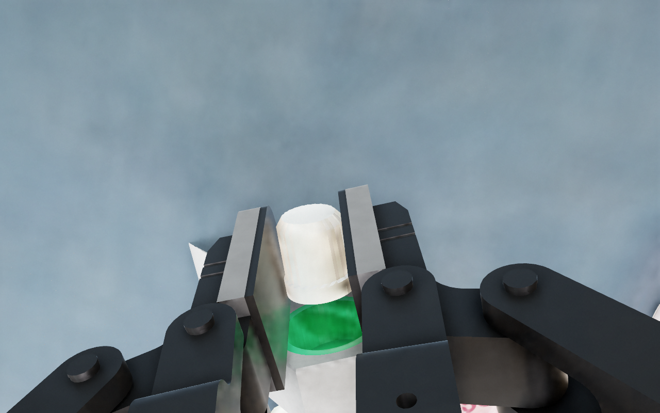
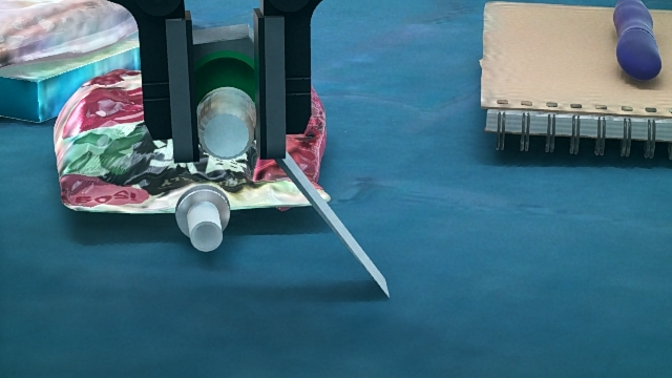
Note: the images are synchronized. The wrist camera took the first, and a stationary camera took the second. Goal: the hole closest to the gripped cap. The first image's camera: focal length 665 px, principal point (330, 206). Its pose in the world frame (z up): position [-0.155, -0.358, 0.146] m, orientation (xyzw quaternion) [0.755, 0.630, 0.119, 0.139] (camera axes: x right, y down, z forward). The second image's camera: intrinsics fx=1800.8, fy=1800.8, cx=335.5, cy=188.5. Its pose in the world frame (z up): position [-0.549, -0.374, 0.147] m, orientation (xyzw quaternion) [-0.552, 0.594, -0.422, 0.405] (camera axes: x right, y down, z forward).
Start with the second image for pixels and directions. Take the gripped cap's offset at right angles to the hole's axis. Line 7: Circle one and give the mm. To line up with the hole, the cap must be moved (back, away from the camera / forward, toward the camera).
Forward, toward the camera, 4.2 mm
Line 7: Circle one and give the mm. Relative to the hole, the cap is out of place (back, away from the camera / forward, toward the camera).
Back, away from the camera, 4.2 mm
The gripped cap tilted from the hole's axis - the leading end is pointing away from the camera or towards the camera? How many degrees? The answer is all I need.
towards, 1°
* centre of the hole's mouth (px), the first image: (329, 323)
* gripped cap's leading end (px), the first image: (322, 286)
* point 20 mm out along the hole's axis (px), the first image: (312, 242)
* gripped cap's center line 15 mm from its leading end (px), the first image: (310, 225)
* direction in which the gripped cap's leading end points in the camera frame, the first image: [0.17, 0.93, 0.34]
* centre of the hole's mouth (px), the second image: (224, 92)
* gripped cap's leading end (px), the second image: (226, 115)
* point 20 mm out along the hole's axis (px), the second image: (225, 113)
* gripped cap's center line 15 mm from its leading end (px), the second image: (225, 132)
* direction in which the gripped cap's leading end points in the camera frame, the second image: [-0.05, -0.34, 0.94]
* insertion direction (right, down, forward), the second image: [-0.06, -0.31, 0.95]
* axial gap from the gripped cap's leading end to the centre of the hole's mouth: 7.1 mm
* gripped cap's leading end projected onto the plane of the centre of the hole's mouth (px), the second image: (226, 107)
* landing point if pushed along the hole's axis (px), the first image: (328, 314)
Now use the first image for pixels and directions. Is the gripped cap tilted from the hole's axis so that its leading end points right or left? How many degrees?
left, 1°
